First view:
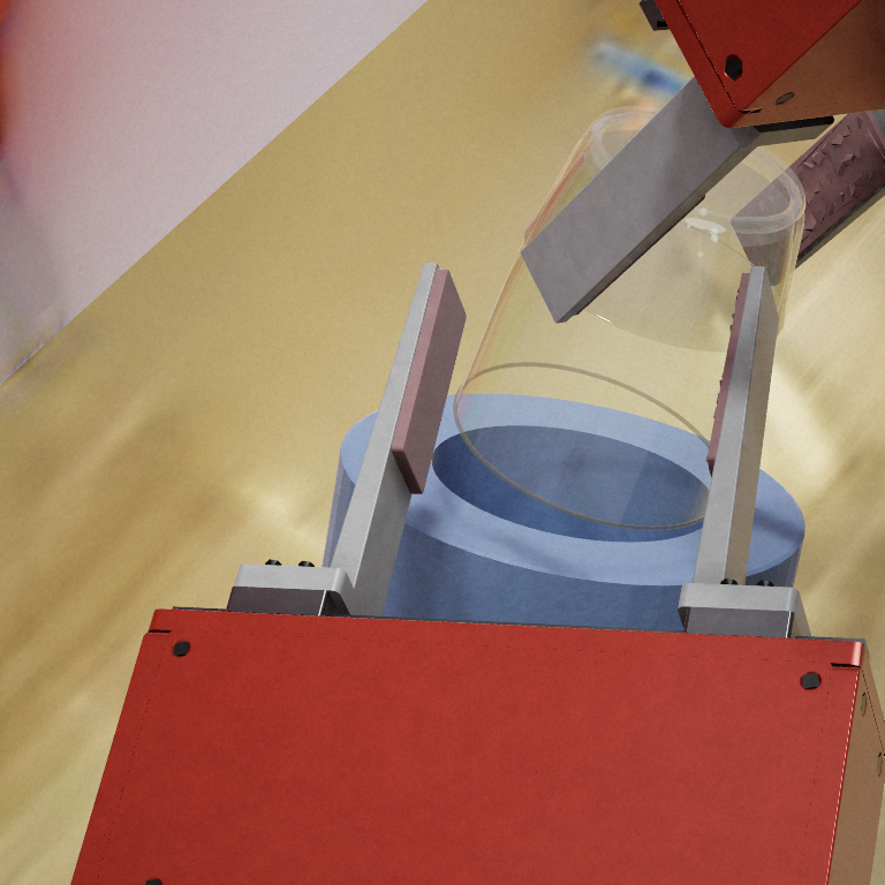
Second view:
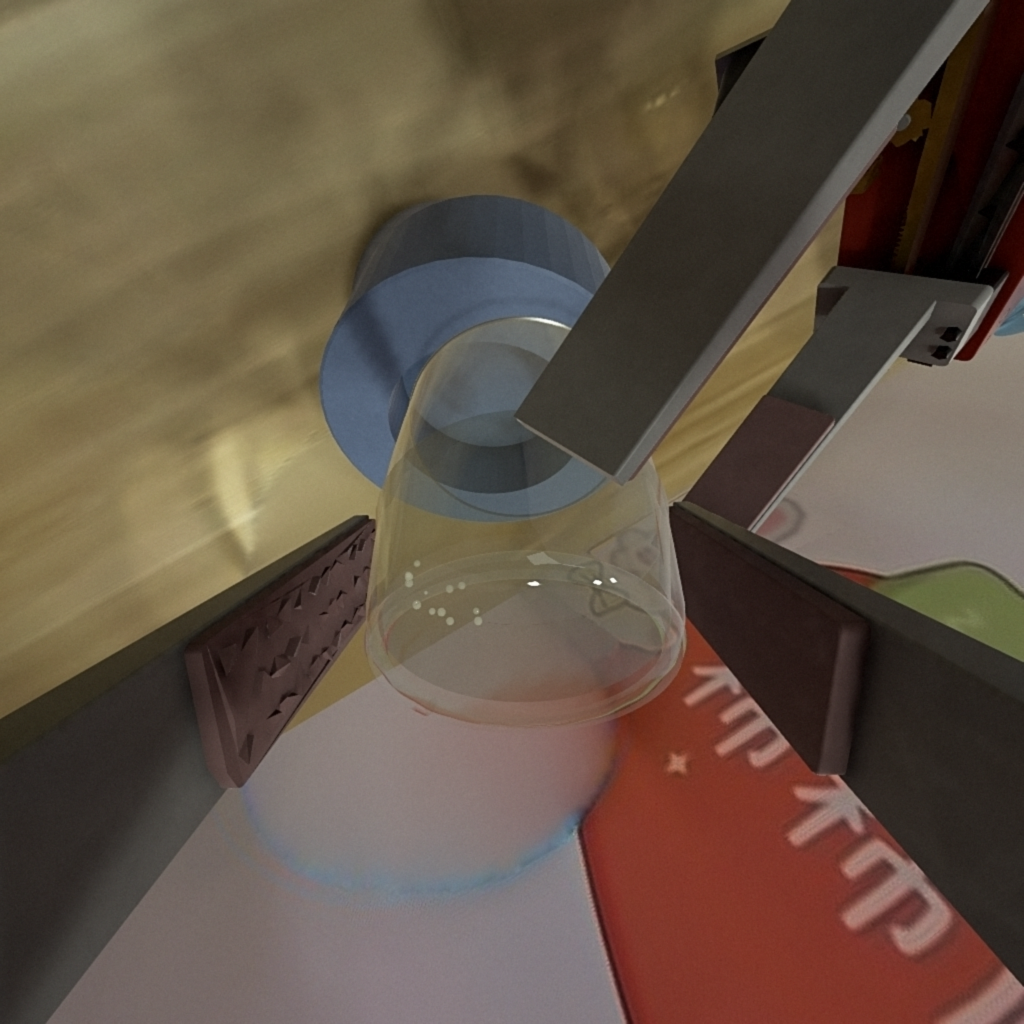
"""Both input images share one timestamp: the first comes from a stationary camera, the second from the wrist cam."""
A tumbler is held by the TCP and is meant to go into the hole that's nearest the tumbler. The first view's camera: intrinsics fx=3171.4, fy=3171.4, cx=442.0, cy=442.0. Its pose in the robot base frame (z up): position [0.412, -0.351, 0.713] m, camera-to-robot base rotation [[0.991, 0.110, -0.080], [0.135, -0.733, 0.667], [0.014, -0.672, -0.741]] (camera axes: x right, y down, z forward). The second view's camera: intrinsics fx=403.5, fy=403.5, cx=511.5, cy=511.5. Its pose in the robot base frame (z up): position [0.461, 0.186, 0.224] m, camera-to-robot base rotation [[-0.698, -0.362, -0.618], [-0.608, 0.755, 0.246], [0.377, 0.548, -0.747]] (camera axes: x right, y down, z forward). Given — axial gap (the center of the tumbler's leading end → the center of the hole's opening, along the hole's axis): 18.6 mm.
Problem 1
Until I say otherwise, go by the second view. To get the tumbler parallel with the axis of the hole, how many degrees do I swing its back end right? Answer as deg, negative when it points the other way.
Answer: +1

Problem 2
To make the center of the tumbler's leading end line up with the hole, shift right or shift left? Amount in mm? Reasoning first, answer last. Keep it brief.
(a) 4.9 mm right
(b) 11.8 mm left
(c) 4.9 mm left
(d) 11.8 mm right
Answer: Leading end at [519, 433], hole at [487, 432]
Gap along the axis ≈ 18.6 mm
Pushed straight in, it lands at [518, 399]
Its miss has a component of 31.0 px right
Scale that way ≈ 2.63 px/mm
Offset = 31.0 / 2.63 = 11.8 mm
Answer: b

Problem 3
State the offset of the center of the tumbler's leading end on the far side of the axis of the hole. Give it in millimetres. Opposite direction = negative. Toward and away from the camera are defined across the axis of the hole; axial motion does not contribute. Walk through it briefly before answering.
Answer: The second view: leading end at [519, 433], hole at [487, 432]
The first view: leading end at [590, 445], hole at [573, 481]
Let g be the gap along the axis, d the offset away from the second view's camera, and s the offset to the right in the second view
s ≈ 11.8 mm
In the second view it looks -0.2 mm out along the axis: 0.67 g + 0.74 d - 0.04 s = -0.2
In the first view it looks 10.0 mm out along the axis: 0.93 g + 0.27 d - 0.25 s = 10.0
Solving: g = 18.7 mm, d = -16.6 mm
Answer: -16.6

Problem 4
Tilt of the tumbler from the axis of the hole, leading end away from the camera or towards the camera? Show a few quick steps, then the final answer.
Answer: If it were straight, the tumbler would be seen about 42° from end-on
It's seen about 29° from end-on
Its back end leans 42 - 29 = 13° towards the camera, so its leading end points away from the camera
Answer: away
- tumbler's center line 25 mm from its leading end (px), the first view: [621, 364]
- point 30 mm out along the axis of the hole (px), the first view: [593, 376]
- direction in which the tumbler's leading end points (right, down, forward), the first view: [-0.29, 0.82, 0.50]
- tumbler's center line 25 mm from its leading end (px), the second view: [520, 476]
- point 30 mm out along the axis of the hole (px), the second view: [483, 489]
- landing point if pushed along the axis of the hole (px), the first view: [577, 511]
